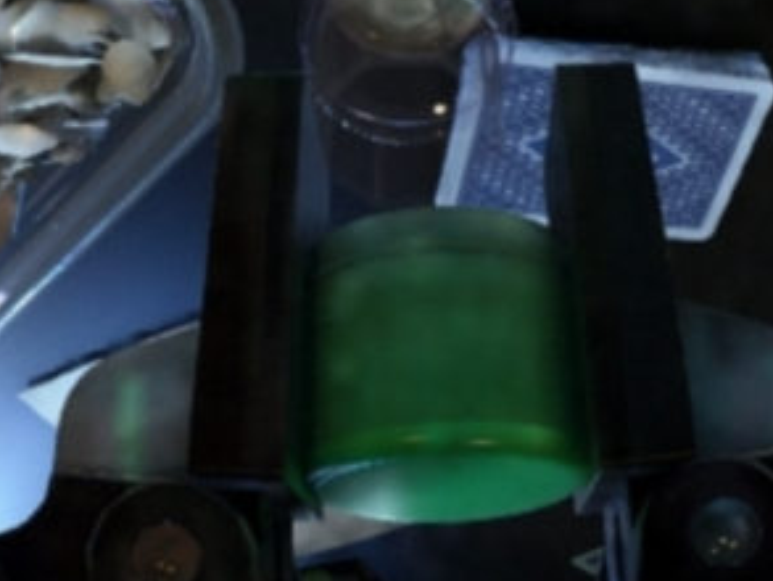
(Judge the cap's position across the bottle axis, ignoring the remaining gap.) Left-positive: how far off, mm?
-2.6 mm
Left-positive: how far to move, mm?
2.6 mm
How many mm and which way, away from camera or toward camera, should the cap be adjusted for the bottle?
5.3 mm toward the camera.
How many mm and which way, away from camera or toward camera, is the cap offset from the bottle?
5.3 mm away from the camera.
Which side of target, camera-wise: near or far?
Far.
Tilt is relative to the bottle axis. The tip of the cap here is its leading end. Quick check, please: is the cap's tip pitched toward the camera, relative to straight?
Yes
